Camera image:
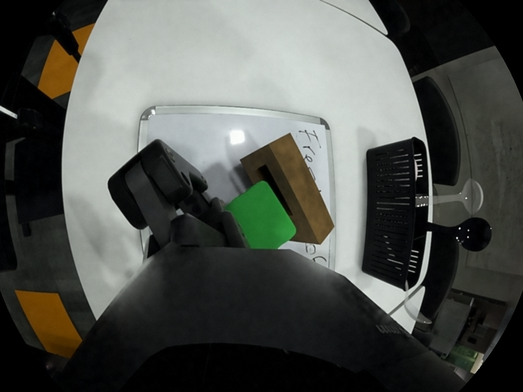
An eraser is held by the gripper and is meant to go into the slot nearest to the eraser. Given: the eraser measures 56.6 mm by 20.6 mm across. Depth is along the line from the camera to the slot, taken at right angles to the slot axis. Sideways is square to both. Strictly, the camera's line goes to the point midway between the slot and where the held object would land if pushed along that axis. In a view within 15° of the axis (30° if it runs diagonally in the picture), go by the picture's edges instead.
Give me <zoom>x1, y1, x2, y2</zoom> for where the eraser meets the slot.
<zoom>220, 130, 350, 260</zoom>
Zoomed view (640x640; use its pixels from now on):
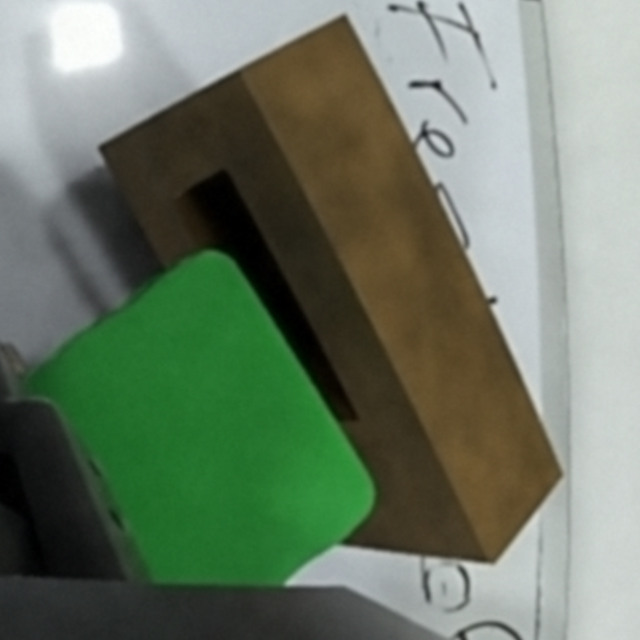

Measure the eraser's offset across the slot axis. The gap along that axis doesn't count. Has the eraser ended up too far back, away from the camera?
No

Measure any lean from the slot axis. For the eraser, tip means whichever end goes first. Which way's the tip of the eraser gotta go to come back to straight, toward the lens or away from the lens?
Away

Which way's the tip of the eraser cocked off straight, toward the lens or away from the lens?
Toward

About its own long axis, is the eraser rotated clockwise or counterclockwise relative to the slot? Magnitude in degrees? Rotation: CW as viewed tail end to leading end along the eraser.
counterclockwise, 4°

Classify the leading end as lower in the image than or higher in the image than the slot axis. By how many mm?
lower, 12.7 mm

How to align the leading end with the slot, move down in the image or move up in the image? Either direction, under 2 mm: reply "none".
up

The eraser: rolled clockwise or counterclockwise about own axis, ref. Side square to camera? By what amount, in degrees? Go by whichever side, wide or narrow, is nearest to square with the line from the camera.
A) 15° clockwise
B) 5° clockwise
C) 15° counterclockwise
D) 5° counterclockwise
A
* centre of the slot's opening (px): [263, 305]
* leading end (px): [287, 371]
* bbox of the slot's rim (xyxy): [167, 169, 361, 423]
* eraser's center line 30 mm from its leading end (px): [152, 471]
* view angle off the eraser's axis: 74°
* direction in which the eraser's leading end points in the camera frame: [0.79, -0.56, 0.24]

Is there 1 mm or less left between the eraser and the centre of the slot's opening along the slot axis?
no
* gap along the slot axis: 15.8 mm
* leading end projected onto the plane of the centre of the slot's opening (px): [340, 325]
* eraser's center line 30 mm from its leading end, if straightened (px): [169, 471]
